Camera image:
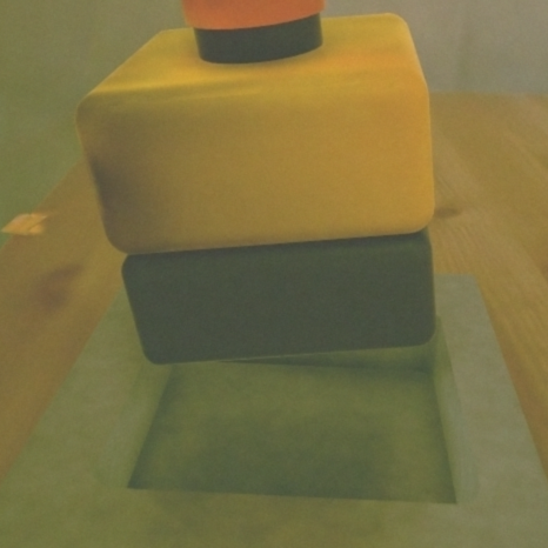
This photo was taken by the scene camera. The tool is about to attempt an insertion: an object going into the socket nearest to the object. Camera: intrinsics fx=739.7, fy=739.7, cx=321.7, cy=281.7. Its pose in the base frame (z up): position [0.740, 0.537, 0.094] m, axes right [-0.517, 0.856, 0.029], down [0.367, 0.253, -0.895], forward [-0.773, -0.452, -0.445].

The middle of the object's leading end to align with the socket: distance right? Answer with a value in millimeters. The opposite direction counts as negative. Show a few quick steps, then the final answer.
Lower end at (298, 288), socket at (296, 381)
Gap along the axis ≈ 7.1 mm
Pushed straight in, it lands at (298, 311)
Its miss has a component of 0.4 px right
Scale that way ≈ 3.82 px/mm
Offset = 0.4 / 3.82 = 0.1 mm
So: -0.1
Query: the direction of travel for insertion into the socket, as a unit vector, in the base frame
[0.00, 0.00, -1.00]
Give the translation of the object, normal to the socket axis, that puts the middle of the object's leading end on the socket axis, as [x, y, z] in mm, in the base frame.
[29.9, 18.8, 0.0]
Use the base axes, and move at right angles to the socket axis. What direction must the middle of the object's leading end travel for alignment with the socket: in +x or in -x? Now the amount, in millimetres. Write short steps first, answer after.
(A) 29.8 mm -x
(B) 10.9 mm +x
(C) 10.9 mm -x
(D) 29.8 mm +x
Move right ≈ -0.1 mm, along [-0.53, 0.84, 0.00]
Move away from the camera ≈ -35.4 mm, along [-0.84, -0.53, 0.00]
x: -0.1 × -0.53 + -35.4 × -0.84 = 29.8 mm
So: D
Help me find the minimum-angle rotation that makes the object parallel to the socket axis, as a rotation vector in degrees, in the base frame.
[-7, -5, 0]
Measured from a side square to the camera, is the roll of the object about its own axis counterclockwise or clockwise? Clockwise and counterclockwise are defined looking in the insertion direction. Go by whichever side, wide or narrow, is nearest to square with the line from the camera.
Clockwise
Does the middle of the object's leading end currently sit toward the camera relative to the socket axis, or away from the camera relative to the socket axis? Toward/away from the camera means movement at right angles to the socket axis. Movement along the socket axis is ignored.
Away
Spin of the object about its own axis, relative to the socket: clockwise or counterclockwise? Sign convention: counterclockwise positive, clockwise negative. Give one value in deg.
-1
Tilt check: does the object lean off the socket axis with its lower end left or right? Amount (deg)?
9° right
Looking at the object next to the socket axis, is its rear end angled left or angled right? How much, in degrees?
9° left
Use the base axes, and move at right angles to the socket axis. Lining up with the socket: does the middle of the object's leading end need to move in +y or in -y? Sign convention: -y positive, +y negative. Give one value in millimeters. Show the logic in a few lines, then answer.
Move right ≈ -0.1 mm, along [-0.53, 0.84, 0.00]
Move away from the camera ≈ -35.4 mm, along [-0.84, -0.53, 0.00]
y: -0.1 × 0.84 + -35.4 × -0.53 = 18.7 mm
So: -18.7
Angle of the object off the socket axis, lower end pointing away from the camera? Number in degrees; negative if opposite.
1
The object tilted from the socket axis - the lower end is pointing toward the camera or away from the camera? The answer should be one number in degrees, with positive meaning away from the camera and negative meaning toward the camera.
1
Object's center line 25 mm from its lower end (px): (285, 205)
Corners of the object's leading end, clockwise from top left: (200, 246), (415, 226), (436, 348), (144, 370)
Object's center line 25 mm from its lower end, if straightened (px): (300, 204)
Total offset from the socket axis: 35.4 mm
